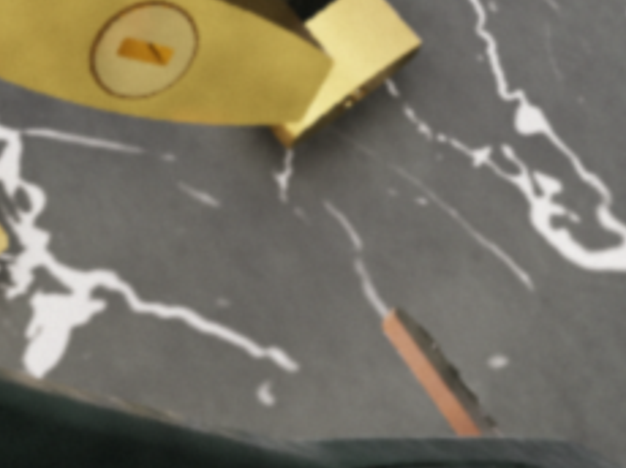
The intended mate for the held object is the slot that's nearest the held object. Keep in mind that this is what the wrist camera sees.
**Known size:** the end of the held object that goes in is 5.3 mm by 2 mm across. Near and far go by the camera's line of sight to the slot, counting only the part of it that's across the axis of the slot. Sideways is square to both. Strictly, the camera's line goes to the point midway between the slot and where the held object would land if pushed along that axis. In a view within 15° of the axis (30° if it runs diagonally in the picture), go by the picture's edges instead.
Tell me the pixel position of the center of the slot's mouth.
(145, 52)

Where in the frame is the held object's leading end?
(392, 314)

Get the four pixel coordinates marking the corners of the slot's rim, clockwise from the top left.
(124, 36), (175, 48), (166, 67), (115, 55)

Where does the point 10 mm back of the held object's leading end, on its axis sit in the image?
(445, 387)

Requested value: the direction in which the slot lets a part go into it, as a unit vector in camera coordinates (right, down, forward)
[-0.52, -0.63, 0.58]

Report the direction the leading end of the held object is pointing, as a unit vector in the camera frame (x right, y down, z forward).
[-0.49, -0.62, 0.61]

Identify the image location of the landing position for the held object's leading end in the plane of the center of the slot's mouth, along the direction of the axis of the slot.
(195, 54)

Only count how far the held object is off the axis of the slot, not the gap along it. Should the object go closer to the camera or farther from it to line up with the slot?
Closer

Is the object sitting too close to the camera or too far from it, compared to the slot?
Too far

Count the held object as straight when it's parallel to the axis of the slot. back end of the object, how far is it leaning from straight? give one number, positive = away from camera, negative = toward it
-2°

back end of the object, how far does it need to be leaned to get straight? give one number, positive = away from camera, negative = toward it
+2°

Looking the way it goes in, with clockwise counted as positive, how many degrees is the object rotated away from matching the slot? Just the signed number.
+11

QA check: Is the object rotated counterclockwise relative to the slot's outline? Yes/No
No

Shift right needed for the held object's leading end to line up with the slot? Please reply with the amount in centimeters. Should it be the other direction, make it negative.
-0.4

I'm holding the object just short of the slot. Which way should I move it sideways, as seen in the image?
Left.
